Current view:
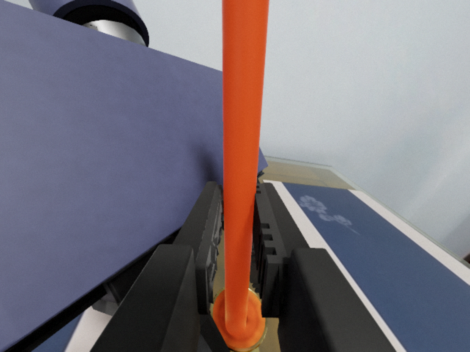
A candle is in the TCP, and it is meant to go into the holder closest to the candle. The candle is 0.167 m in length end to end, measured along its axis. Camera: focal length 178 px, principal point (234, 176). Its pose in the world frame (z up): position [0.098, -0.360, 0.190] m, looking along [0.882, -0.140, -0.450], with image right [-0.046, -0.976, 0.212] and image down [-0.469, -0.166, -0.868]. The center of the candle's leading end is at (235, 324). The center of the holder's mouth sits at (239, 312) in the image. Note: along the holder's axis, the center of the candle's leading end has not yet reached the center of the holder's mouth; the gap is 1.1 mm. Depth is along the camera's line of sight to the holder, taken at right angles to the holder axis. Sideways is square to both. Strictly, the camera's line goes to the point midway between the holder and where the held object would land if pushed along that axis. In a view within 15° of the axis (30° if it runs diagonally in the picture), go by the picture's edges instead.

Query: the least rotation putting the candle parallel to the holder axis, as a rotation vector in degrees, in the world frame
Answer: [11, -2, 0]

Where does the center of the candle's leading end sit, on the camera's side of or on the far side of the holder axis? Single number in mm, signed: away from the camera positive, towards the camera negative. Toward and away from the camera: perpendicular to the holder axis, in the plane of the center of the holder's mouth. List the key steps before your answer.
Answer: Bottom at (235, 324), holder at (239, 312)
Gap along the axis ≈ 1.1 mm
Pushed straight in, it lands at (235, 325)
Its miss has a component of 12.6 px towards the camera
Scale that way ≈ 1.87 px/mm
Offset = 12.6 / 1.87 = 6.7 mm
Answer: -6.7

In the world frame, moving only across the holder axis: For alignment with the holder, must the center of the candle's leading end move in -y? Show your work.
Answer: Move right ≈ -0.6 mm, along [-0.49, -0.87, 0.00]
Move away from the camera ≈ 6.7 mm, along [0.87, -0.49, 0.00]
y: -0.6 × -0.87 + 6.7 × -0.49 = -2.8 mm
Answer: Yes

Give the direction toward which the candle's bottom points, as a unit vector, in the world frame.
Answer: [-0.03, -0.20, -0.98]

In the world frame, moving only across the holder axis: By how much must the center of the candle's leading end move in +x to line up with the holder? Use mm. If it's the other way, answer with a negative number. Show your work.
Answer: Move right ≈ -0.6 mm, along [-0.49, -0.87, 0.00]
Move away from the camera ≈ 6.7 mm, along [0.87, -0.49, 0.00]
x: -0.6 × -0.49 + 6.7 × 0.87 = 6.1 mm
Answer: 6.1

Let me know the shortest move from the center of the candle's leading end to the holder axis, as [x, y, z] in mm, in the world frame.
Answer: [6.1, -2.8, 0.0]

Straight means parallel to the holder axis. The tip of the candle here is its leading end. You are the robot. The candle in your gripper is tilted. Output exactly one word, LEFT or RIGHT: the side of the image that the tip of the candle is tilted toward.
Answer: RIGHT

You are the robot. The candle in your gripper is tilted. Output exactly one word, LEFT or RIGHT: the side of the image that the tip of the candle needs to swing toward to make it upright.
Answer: LEFT

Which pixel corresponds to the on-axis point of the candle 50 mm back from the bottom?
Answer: (237, 263)

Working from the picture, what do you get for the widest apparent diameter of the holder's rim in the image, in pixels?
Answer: 61 px

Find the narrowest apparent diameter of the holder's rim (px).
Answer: 49 px

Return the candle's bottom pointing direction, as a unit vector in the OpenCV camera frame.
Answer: [-0.01, 0.90, 0.44]

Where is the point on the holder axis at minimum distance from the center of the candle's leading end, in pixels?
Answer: (239, 312)

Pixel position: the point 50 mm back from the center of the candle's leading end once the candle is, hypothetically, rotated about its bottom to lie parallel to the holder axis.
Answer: (260, 267)
